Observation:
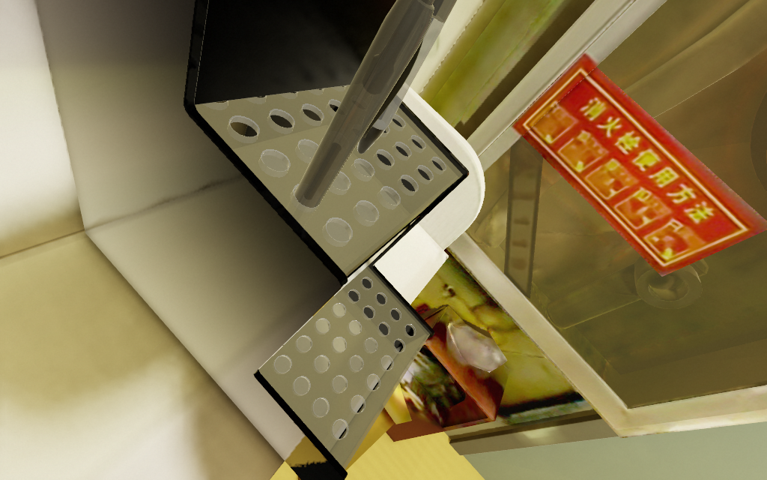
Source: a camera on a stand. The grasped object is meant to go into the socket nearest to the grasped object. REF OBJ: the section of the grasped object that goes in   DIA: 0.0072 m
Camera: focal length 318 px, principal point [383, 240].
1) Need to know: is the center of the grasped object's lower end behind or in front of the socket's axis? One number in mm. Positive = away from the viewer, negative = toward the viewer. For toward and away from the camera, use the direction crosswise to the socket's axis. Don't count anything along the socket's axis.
4
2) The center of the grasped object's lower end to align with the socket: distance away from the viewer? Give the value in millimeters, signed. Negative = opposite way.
-4
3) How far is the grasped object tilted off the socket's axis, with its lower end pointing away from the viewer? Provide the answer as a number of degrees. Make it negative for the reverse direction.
-3
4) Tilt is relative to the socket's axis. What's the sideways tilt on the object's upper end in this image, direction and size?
Left, 5°
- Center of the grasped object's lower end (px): [360, 152]
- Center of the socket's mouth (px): [339, 179]
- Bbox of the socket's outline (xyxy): [327, 170, 349, 189]
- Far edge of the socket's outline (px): [343, 173]
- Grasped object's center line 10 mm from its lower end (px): [370, 132]
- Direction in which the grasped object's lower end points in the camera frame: [-0.45, 0.61, 0.65]
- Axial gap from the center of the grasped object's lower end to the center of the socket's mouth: 16 mm
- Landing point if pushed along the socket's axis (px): [344, 177]
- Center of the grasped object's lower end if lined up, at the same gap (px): [354, 154]
